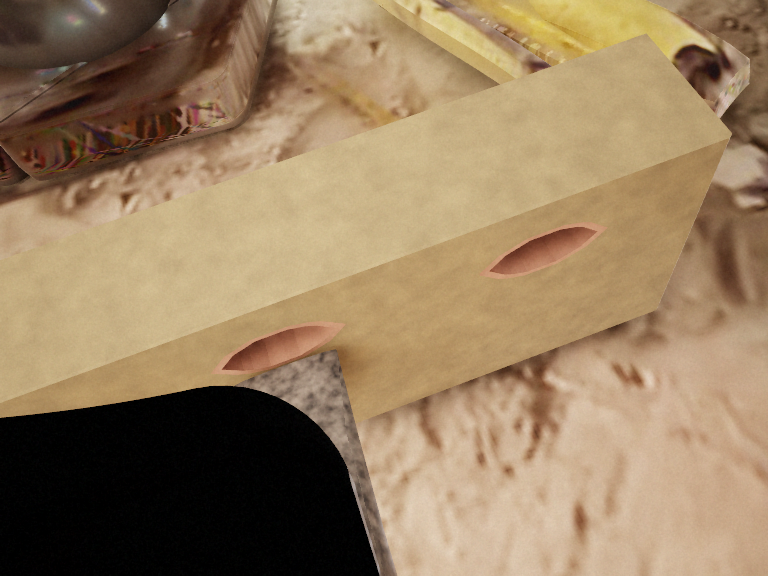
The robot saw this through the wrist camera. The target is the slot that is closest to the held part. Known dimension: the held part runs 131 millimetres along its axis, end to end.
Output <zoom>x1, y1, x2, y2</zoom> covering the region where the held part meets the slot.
<zoom>170, 260, 410, 500</zoom>
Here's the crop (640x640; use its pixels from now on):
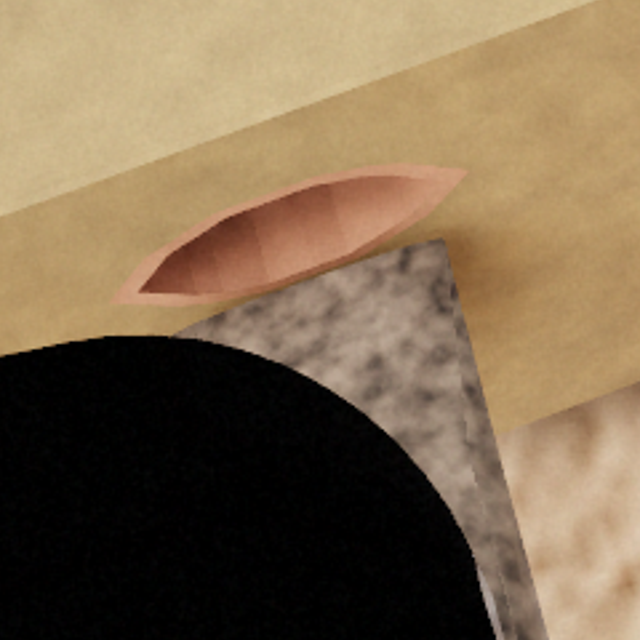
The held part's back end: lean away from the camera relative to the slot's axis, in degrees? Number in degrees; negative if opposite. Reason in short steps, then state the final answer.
If it were straight, the held part would be seen about 62° from end-on
It's seen about 60° from end-on
Its back end leans 62 - 60 = 2° closer to the camera, so its leading end points farther from the camera
Final answer: -2
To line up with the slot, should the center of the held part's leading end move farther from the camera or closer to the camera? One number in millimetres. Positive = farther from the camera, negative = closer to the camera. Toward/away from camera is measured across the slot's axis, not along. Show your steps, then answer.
Leading end at [306, 286], slot at [290, 236]
Gap along the axis ≈ 1.8 mm
Pushed straight in, it lands at [301, 267]
Its miss has a component of 33.2 px farther from the camera
Scale that way ≈ 5.86 px/mm
Offset = 33.2 / 5.86 = 5.7 mm
Final answer: -5.7
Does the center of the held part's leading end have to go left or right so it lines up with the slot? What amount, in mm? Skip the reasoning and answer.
Left, 0.2 mm
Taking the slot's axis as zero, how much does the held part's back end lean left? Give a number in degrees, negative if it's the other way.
1
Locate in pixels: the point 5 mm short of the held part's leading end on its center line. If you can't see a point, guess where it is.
[321, 337]
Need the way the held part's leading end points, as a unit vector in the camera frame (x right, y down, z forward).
[-0.31, -0.78, 0.55]
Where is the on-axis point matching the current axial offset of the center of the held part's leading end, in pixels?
[295, 255]
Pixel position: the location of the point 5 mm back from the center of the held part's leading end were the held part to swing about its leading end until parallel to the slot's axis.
[322, 338]
